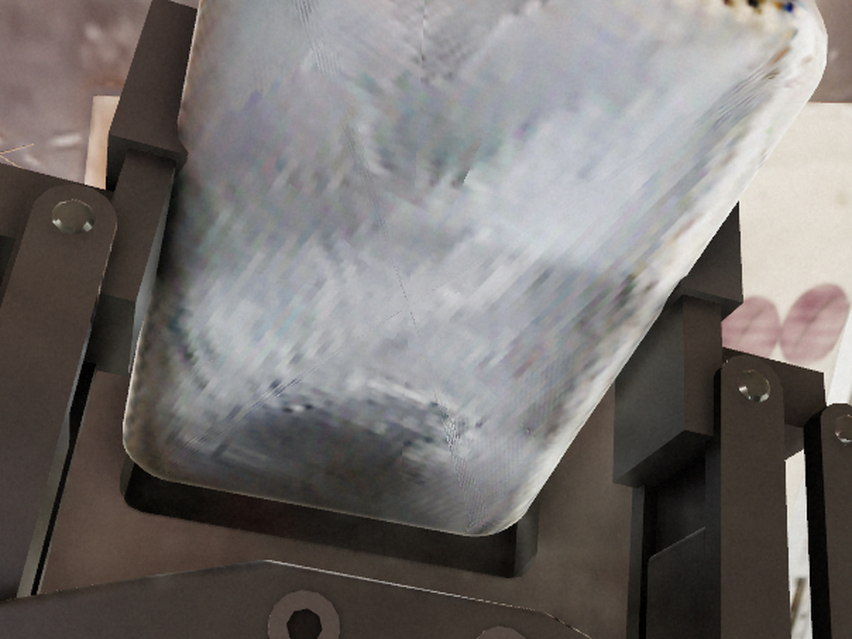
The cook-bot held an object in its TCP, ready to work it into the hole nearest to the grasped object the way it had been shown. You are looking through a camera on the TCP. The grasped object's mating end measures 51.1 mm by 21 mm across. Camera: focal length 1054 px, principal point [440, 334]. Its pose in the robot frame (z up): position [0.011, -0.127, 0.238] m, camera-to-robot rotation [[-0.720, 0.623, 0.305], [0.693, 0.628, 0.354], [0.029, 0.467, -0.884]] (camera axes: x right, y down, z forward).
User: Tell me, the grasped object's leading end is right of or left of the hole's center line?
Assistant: Left

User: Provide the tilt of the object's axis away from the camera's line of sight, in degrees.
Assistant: 38°

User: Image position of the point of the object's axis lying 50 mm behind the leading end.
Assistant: [430, 158]

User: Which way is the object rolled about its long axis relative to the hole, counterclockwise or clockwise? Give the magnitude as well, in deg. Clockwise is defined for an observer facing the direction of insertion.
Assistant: Counterclockwise, 1°

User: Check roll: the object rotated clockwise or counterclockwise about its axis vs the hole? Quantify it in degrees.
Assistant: Counterclockwise, 1°

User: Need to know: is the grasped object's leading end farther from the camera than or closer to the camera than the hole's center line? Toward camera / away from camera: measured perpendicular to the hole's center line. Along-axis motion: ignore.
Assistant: Closer

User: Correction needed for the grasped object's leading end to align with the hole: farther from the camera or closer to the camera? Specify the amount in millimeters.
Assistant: Farther, 2.1 mm

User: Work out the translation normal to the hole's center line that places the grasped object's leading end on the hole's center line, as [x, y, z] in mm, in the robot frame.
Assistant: [-2.0, 1.6, -1.5]

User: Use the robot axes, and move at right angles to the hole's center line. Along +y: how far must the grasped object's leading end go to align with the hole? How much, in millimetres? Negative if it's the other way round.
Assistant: 1.6

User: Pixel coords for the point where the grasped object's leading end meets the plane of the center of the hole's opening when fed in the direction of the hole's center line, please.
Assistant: [325, 463]

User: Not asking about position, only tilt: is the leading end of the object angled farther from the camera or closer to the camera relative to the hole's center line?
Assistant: Closer

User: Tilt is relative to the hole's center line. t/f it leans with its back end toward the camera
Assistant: false

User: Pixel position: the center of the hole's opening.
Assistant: [344, 456]

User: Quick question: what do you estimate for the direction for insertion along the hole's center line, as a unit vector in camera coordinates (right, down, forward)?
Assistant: [-0.23, 0.51, 0.83]

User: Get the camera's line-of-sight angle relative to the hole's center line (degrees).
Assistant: 26°

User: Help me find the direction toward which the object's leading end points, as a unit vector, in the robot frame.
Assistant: [0.82, 0.47, -0.31]

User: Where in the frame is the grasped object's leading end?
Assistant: [329, 453]

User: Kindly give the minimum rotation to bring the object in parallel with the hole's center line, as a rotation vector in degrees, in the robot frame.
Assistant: [-6, 11, 1]

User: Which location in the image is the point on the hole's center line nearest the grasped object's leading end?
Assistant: [348, 445]

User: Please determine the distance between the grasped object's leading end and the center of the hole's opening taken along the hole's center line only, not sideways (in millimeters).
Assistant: 3.3 mm

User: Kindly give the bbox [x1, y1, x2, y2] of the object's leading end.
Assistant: [141, 367, 491, 546]
